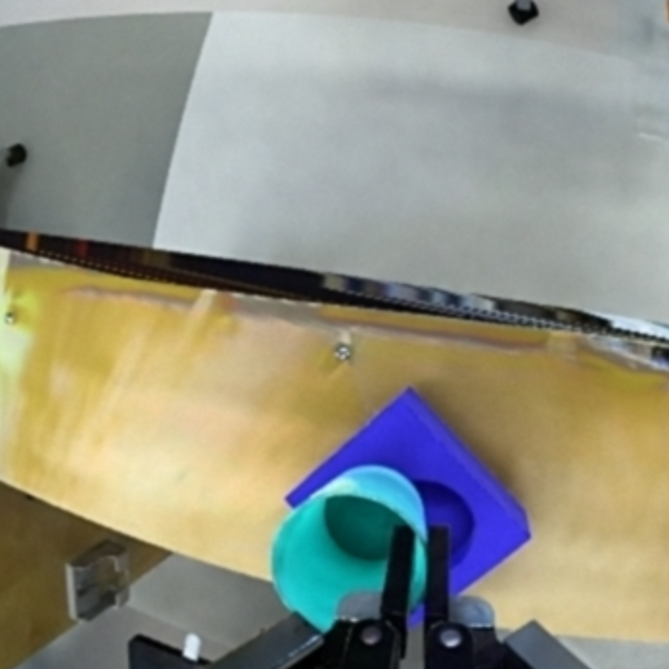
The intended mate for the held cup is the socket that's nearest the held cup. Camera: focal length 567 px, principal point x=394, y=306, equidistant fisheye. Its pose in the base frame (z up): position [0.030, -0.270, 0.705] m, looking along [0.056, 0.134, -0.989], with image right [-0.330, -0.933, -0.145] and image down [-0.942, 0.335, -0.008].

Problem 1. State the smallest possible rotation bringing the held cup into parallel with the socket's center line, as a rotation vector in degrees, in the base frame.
[-5, -5, 0]

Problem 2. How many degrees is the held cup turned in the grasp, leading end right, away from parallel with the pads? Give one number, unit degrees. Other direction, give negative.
0.6

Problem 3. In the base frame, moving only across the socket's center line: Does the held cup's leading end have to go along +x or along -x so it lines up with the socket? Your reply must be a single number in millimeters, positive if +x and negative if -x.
-17.9

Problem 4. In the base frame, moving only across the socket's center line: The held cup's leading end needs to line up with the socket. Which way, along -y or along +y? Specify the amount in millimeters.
13.4 mm -y

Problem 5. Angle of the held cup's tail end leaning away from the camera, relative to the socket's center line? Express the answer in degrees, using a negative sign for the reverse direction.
-7.0

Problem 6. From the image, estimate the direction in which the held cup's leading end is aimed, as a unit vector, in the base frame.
[-0.09, 0.08, -0.99]

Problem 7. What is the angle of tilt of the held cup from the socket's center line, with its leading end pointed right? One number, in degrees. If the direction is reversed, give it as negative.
-0.5

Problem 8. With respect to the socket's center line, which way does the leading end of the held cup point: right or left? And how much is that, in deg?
0.5 degrees left

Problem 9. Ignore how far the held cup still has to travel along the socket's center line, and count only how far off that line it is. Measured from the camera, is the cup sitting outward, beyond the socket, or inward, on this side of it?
Inward

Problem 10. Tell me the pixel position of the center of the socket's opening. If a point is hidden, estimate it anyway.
x=421, y=530

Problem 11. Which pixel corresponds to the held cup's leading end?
x=372, y=514

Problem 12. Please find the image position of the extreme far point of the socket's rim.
x=403, y=573

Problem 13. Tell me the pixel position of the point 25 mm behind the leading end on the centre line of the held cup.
x=363, y=530

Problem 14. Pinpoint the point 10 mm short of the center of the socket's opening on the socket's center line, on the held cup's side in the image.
x=419, y=538

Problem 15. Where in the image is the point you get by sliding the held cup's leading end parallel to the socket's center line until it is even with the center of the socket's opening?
x=379, y=501

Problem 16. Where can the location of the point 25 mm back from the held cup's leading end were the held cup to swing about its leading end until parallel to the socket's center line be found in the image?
x=360, y=537
